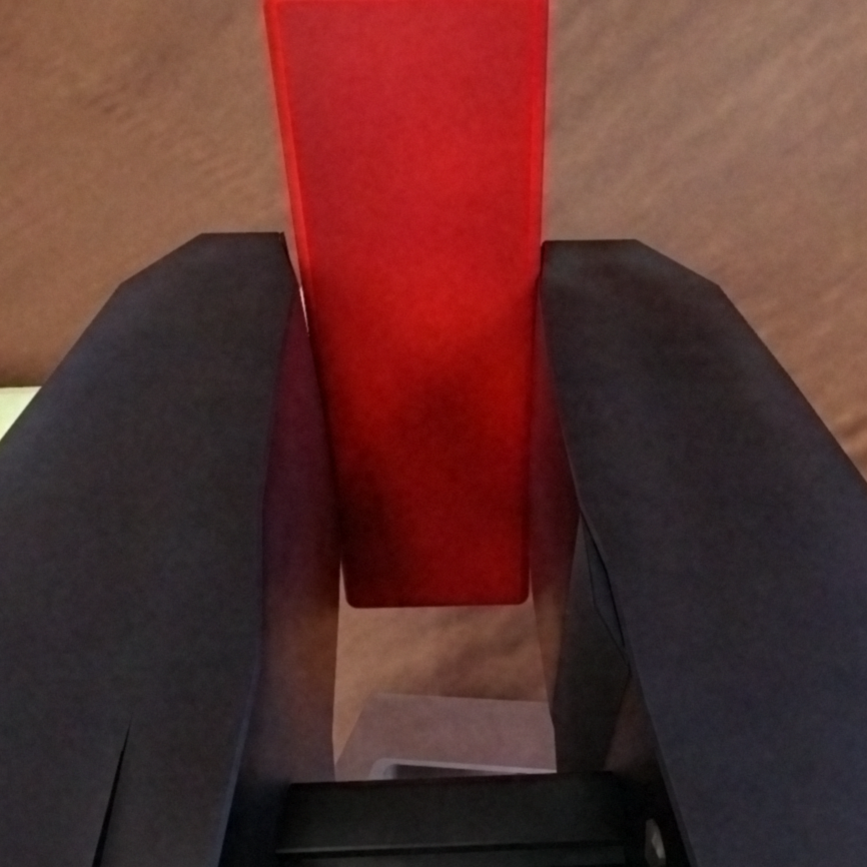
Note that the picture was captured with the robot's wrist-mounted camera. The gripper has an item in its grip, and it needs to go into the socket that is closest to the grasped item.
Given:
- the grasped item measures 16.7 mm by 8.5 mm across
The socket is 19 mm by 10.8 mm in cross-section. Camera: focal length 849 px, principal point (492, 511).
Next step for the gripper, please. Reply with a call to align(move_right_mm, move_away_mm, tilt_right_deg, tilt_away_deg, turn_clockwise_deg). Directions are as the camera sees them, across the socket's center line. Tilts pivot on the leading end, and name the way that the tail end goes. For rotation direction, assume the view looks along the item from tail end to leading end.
align(0.6, -0.2, -1, 15, 11)
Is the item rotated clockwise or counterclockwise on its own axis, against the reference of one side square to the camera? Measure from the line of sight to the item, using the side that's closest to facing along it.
clockwise
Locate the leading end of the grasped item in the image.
(438, 579)
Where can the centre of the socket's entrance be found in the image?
(460, 802)
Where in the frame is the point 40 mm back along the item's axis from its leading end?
(417, 131)
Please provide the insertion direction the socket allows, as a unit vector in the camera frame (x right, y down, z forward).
[0.04, 0.92, 0.39]
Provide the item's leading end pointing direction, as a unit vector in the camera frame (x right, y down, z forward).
[0.00, 0.79, 0.61]
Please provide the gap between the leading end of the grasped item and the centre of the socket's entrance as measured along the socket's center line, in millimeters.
27 mm
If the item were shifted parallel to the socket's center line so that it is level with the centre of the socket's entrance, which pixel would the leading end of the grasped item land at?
(454, 801)
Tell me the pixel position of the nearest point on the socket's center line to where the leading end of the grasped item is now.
(444, 580)
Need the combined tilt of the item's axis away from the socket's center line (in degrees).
15 degrees
